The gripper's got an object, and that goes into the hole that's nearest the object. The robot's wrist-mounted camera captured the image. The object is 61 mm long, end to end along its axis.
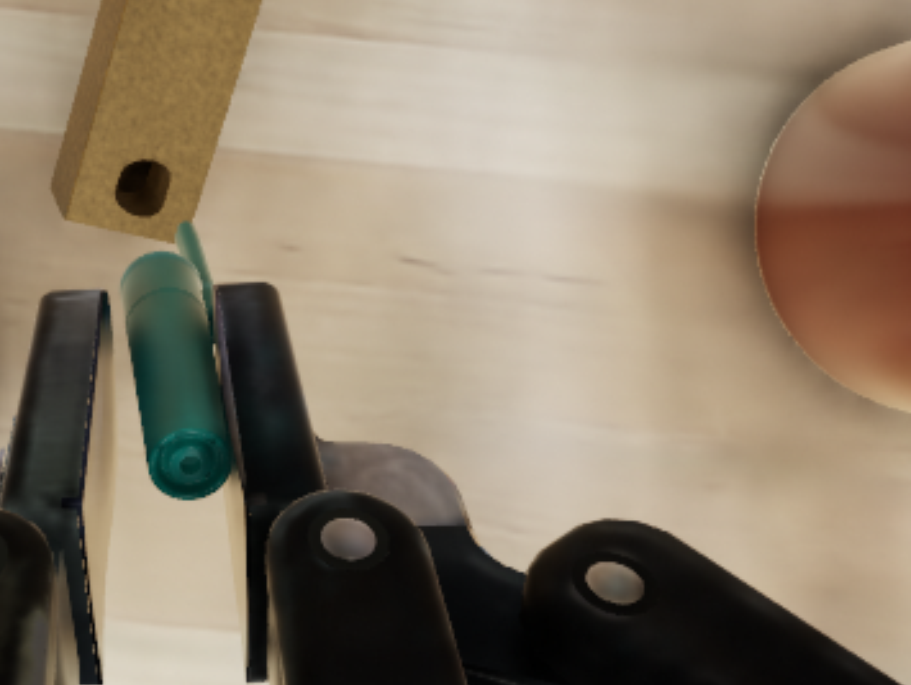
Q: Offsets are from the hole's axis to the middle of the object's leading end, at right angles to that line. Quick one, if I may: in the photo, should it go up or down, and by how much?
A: Down, 4 mm
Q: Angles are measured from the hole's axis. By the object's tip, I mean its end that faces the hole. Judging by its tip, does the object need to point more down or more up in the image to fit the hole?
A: down
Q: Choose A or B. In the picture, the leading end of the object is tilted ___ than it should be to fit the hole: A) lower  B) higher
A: B
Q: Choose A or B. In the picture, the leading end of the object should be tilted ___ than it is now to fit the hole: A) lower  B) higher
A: A
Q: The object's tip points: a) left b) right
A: b
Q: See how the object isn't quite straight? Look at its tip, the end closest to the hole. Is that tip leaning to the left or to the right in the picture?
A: Right
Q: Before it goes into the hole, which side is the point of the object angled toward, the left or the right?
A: It's angled toward the right.
